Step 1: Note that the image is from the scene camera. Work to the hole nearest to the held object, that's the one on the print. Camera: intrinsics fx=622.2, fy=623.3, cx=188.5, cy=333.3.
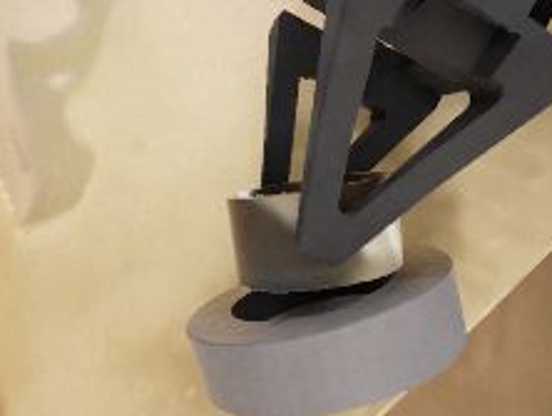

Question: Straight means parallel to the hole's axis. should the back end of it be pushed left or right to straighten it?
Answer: left
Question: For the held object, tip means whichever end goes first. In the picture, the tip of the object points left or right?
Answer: left
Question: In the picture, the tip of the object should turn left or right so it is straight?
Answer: right
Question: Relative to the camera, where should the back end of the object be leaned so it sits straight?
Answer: Toward the camera
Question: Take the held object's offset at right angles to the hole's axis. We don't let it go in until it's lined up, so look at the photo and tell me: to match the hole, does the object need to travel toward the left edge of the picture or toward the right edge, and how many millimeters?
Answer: Toward the left edge, 3.8 mm
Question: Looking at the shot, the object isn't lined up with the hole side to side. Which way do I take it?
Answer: Left
